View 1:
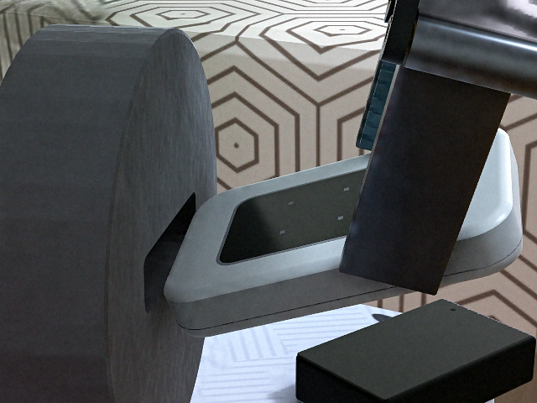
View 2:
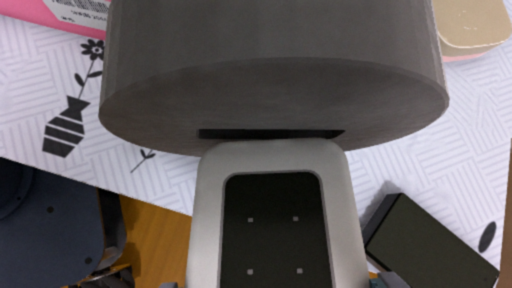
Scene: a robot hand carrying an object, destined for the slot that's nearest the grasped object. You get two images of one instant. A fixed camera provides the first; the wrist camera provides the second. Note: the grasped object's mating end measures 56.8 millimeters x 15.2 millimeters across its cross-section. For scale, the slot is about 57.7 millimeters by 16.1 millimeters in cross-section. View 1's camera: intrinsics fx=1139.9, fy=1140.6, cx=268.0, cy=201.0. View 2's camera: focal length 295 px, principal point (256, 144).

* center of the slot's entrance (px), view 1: (172, 248)
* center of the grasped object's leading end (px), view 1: (186, 266)
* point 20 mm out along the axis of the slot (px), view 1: (243, 253)
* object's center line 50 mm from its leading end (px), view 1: (357, 225)
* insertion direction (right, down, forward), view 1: [-0.99, -0.06, 0.16]
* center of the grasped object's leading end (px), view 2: (271, 146)
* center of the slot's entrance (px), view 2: (269, 134)
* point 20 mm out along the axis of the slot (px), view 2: (271, 185)
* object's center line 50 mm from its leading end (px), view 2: (275, 279)
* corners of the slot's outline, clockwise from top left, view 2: (193, 128), (348, 129), (332, 139), (197, 139)
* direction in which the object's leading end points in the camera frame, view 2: [0.00, -0.85, 0.52]
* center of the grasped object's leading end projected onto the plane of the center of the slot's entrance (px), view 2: (270, 138)
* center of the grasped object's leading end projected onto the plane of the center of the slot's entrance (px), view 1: (173, 265)
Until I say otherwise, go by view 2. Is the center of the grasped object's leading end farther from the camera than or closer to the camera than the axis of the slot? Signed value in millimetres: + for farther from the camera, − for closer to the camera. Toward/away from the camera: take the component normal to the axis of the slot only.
5.7
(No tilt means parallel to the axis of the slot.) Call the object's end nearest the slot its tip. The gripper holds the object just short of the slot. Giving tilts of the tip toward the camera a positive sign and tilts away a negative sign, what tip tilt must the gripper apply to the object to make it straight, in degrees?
+19.2°
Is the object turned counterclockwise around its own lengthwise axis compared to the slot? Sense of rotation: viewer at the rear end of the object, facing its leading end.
yes
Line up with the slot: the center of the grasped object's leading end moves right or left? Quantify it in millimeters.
left, 0.3 mm
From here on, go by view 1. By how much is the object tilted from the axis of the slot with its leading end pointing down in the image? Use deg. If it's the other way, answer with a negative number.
16.2
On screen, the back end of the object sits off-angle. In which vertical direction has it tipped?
Up
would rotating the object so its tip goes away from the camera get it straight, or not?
no
